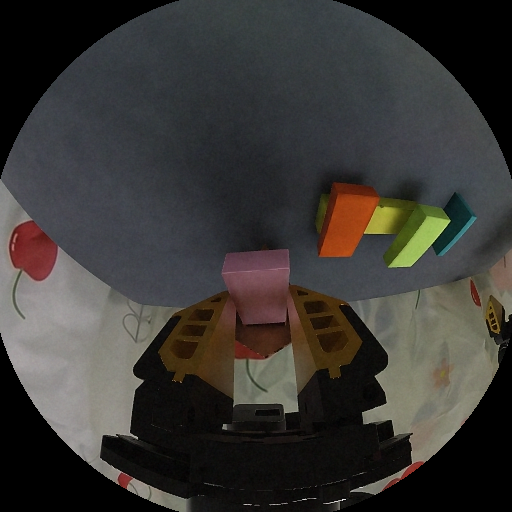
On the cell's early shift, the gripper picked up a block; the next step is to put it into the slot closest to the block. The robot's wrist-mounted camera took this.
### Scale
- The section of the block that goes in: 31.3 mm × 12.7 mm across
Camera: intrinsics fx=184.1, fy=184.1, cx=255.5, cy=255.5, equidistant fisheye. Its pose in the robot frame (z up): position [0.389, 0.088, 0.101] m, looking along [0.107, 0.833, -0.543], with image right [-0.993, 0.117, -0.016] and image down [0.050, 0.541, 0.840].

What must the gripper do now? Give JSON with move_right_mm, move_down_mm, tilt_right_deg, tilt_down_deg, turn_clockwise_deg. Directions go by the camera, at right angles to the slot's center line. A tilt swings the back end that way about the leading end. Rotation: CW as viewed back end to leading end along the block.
{"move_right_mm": 0.3, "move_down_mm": 0.2, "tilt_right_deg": 1, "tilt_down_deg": 10, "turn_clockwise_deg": 2}

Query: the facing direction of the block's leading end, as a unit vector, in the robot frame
[0.01, 0.98, 0.17]

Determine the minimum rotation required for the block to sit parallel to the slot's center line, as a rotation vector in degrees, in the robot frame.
[-10, 0, -1]

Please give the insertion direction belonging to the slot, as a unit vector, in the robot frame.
[0.03, 1.00, 0.00]

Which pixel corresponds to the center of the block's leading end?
(264, 316)

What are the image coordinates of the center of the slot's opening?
(265, 317)

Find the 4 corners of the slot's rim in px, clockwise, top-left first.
(243, 308), (286, 307), (287, 326), (242, 326)

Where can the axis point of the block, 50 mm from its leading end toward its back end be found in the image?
(258, 276)

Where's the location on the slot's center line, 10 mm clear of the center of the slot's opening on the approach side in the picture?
(264, 314)

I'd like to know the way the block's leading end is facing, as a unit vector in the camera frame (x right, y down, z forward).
[0.10, 0.68, 0.73]

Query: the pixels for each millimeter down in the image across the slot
1.3

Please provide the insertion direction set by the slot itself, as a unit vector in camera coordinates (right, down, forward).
[0.08, 0.54, 0.84]

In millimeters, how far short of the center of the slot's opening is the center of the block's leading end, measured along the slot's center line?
Hard to tell from nearly end-on: probably 0 to 11 mm. A side view would help.

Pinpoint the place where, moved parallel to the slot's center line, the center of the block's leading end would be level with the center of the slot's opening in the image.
(264, 317)

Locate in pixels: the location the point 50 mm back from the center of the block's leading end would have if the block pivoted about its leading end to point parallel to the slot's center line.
(260, 291)
